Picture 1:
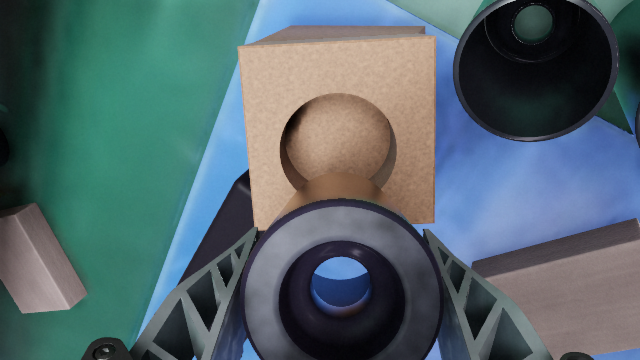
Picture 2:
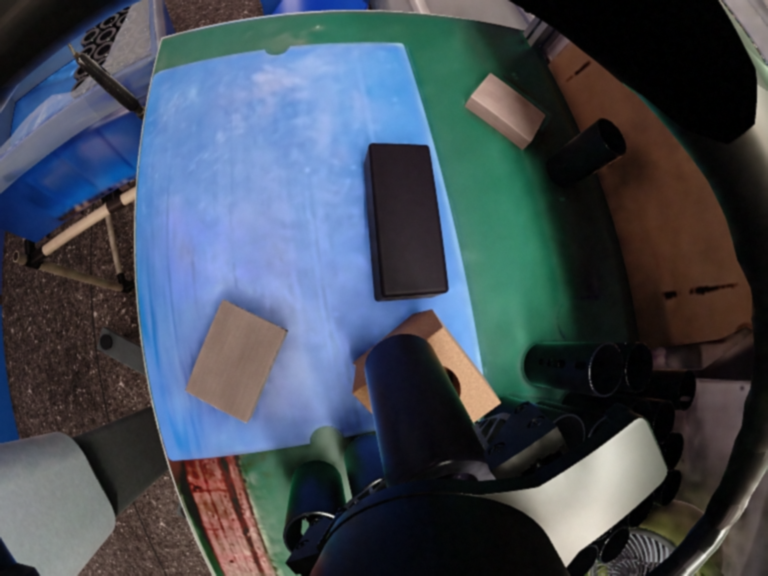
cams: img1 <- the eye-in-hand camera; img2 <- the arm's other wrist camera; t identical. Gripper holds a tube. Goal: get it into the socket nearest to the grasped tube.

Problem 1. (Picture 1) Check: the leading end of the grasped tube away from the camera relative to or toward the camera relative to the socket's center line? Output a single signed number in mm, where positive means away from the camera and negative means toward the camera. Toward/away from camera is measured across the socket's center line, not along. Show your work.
Picture 1: leading end at (339, 228), socket at (338, 151)
Picture 2: leading end at (400, 365), socket at (427, 394)
Let g be the gap along the axis, d the offset away from picture 1's camera, and s the offset to the right in picture 1
s ≈ -0.6 mm
In picture 1 it looks 35.1 mm out along the axis: 0.23 g + 0.97 d = 35.1
In picture 2 it looks -25.3 mm out along the axis: 0.51 g - 0.8 d + 0.32 s = -25.3
Solving: g = 5.5 mm, d = 34.9 mm
Answer: +34.9
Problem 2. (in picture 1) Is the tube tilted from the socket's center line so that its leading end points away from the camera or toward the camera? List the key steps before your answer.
If it were straight, the tube would be seen about 22° from end-on
It's seen about 10° from end-on
Its tail end leans 22 - 10 = 12° toward the camera, so its leading end points away from the camera
Answer: away
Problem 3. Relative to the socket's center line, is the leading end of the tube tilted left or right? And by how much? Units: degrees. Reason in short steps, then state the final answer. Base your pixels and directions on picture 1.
Leading end at (339, 228)
50 mm back along its center line: (340, 251)
If it were straight, that would be at (341, 279)
The difference has a component of 0.1 px left
At about 2.73 px/mm, that's 0.1 / 2.73 = 0.0 mm
Its tail end leans asin(0.0 / 50) = 0° that way
Answer: 0 degrees
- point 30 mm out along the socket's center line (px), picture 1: (338, 169)
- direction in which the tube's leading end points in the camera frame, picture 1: [0.03, -0.08, 1.00]
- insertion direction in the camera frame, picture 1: [0.02, -0.28, 0.96]
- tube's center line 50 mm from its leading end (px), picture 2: (416, 410)
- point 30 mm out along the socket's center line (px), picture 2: (432, 415)
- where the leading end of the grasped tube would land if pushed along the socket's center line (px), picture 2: (400, 362)
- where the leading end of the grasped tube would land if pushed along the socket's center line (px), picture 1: (339, 224)
